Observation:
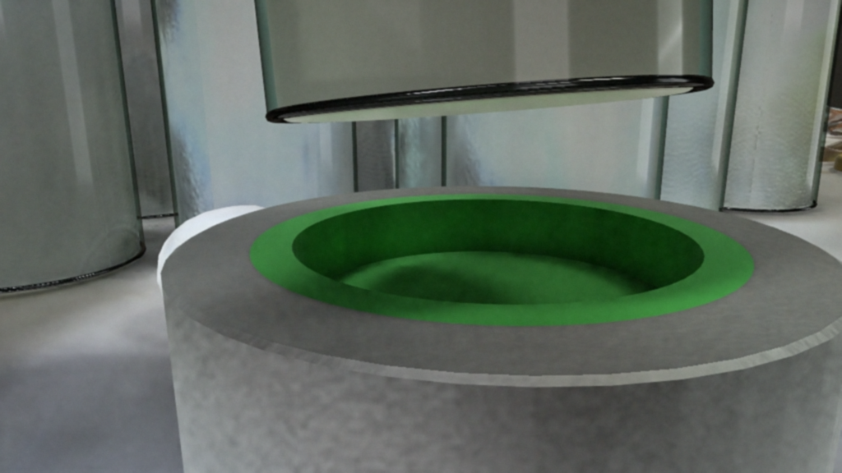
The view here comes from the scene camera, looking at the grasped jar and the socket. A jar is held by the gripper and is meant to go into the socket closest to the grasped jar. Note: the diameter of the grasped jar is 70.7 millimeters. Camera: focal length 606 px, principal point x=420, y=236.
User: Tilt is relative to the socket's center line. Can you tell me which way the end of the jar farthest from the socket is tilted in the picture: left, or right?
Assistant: Left
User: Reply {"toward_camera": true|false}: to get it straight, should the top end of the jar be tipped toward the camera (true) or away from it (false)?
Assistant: {"toward_camera": true}
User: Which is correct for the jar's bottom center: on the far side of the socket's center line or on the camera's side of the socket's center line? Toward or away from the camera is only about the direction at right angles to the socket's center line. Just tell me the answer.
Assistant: camera's side
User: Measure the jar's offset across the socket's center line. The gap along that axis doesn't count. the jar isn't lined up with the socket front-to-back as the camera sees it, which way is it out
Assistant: forward, toward the camera
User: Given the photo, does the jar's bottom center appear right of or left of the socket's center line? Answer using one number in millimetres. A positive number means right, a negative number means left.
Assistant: -2.1
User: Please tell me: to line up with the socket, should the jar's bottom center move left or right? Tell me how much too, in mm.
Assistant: right, 2.1 mm
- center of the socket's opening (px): x=490, y=235
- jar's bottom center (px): x=481, y=109
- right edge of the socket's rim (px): x=693, y=239
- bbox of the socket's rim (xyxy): [292, 199, 702, 304]
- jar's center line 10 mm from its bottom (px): x=477, y=47
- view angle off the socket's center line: 76°
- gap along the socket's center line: 23.1 mm
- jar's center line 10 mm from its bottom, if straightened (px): x=482, y=47
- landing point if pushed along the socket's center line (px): x=478, y=241
